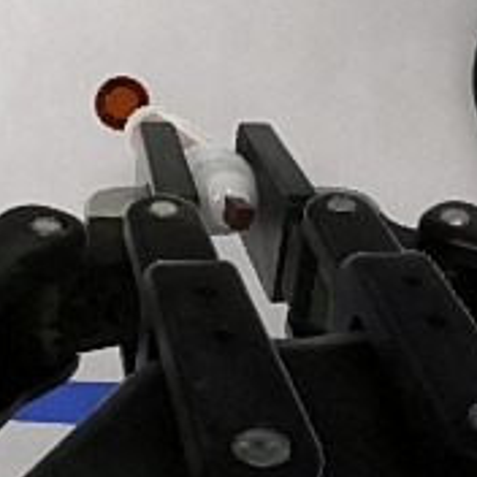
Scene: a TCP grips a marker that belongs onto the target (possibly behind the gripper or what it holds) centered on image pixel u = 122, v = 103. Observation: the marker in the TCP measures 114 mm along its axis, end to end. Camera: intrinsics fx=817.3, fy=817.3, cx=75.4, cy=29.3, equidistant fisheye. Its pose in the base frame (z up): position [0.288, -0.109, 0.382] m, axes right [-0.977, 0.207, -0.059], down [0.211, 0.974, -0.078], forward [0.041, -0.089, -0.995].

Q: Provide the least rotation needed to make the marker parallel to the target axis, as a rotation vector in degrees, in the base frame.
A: [6, 5, 0]

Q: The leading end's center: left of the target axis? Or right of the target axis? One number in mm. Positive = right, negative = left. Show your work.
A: Leading end at (152, 134), target at (122, 103)
Gap along the axis ≈ 15.0 mm
Pushed straight on, it lands at (150, 131)
Its miss has a component of 28.9 px right
Scale that way ≈ 3.13 px/mm
Offset = 28.9 / 3.13 = 9.2 mm
=> 9.2

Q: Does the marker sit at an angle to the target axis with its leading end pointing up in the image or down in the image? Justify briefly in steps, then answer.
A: Leading end at (152, 134)
50 mm back along its center line: (180, 160)
If it were straight, that would be at (159, 144)
The difference has a component of 16.4 px down in the image
At about 4.14 px/mm, that's 16.4 / 4.14 = 4.0 mm
Its back end leans asin(4.0 / 50) = 5° that way, so its leading end points up in the image
=> up

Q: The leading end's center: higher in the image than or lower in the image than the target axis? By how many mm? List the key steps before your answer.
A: Leading end at (152, 134), target at (122, 103)
Gap along the axis ≈ 15.0 mm
Pushed straight on, it lands at (150, 131)
Its miss has a component of 28.3 px down in the image
Scale that way ≈ 3.13 px/mm
Offset = 28.3 / 3.13 = 9.0 mm
=> lower, 9.0 mm

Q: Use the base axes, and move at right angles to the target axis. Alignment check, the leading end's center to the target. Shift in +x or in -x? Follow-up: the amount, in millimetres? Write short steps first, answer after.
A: Move right ≈ -9.2 mm, along [-0.98, 0.21, 0.00]
Move down in the image ≈ -9.1 mm, along [0.21, 0.98, 0.00]
x: -9.2 × -0.98 + -9.1 × 0.21 = 7.1 mm
=> +x, 7.1 mm

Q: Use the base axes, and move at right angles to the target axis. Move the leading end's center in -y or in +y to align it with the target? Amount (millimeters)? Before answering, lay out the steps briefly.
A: Move right ≈ -9.2 mm, along [-0.98, 0.21, 0.00]
Move down in the image ≈ -9.1 mm, along [0.21, 0.98, 0.00]
y: -9.2 × 0.21 + -9.1 × 0.98 = -10.8 mm
=> -y, 10.8 mm

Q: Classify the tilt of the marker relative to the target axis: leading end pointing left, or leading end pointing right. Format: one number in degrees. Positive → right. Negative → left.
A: -6

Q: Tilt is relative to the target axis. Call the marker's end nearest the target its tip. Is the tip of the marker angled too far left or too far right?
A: Too far left

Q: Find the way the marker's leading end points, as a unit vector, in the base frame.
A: [0.08, -0.10, -0.99]

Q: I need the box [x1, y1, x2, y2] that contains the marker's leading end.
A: [123, 105, 181, 162]

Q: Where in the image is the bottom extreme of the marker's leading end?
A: (152, 162)

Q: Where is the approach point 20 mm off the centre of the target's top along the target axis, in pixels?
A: (121, 104)

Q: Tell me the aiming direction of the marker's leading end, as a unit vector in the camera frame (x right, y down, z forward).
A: [-0.04, 0.00, 1.00]
